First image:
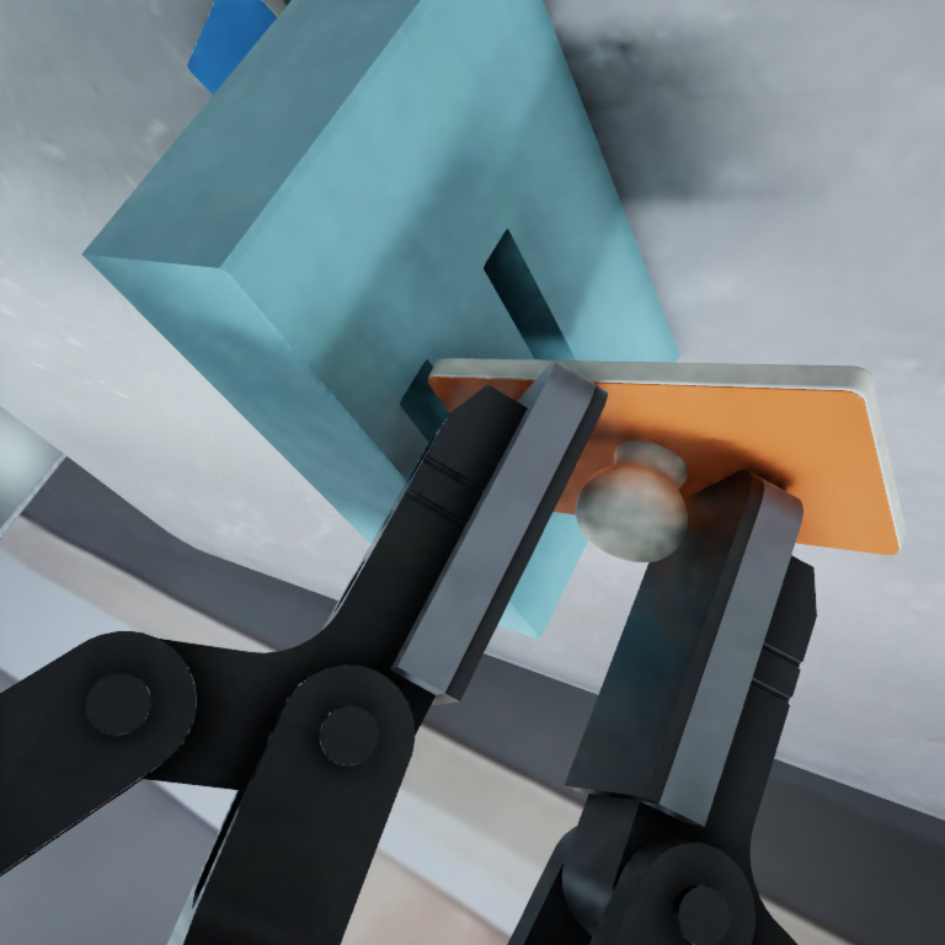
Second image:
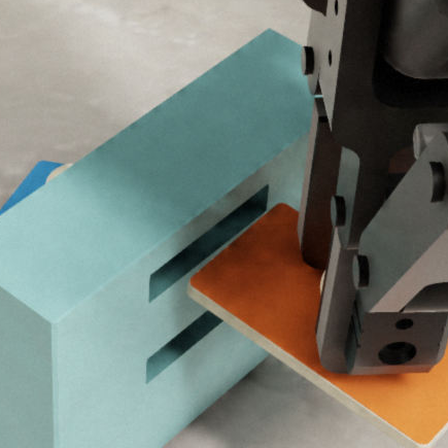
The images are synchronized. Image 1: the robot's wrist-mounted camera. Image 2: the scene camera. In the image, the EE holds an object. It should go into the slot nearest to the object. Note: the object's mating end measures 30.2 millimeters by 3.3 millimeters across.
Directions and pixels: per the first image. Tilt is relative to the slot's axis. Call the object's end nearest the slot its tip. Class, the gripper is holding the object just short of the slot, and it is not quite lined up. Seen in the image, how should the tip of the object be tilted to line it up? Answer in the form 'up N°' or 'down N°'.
up 6°

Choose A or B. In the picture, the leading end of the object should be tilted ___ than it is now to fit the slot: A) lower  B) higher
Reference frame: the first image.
B

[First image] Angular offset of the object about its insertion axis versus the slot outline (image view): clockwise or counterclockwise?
clockwise

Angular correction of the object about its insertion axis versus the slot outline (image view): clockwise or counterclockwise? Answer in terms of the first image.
counterclockwise

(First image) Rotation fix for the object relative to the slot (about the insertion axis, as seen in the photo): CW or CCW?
CCW

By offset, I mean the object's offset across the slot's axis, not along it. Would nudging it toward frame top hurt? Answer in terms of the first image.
Yes

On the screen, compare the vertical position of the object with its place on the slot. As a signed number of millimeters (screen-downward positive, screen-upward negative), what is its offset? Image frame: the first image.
-3 mm

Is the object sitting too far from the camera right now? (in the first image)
No

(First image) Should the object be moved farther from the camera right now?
Yes
